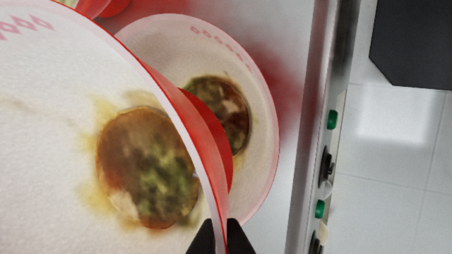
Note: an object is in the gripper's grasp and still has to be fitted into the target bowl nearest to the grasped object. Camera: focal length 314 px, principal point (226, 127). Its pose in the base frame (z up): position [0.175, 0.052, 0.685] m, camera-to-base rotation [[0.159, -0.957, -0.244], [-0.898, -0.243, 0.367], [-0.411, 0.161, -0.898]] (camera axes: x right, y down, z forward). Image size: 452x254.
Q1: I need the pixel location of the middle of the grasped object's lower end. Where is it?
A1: (163, 159)

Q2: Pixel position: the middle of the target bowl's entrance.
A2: (166, 134)

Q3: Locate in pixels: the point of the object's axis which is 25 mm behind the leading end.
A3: (140, 170)

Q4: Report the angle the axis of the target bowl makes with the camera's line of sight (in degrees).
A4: 37

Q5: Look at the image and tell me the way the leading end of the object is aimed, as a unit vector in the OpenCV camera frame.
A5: [0.39, -0.18, 0.90]

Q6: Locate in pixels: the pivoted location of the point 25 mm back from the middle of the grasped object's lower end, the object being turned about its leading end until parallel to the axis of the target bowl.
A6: (140, 169)

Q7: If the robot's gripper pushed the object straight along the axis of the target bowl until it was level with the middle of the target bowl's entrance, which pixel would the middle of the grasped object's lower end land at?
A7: (182, 151)

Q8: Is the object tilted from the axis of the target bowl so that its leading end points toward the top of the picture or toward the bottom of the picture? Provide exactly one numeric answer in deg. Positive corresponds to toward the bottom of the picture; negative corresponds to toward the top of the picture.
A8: -1

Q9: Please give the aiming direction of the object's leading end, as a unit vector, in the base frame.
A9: [0.01, 0.03, -1.00]

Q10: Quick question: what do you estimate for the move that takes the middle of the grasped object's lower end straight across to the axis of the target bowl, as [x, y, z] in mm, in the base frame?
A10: [9.6, 15.8, 0.0]

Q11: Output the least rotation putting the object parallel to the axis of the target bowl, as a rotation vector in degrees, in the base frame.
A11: [-2, 1, 0]

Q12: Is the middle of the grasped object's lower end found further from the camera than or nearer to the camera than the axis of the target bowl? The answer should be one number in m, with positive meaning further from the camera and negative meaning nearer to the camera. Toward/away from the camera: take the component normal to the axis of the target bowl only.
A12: -0.0082

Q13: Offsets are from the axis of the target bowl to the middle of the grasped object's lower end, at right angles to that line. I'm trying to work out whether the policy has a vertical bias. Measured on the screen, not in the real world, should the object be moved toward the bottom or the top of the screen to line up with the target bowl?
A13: Top

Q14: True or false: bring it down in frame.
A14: False
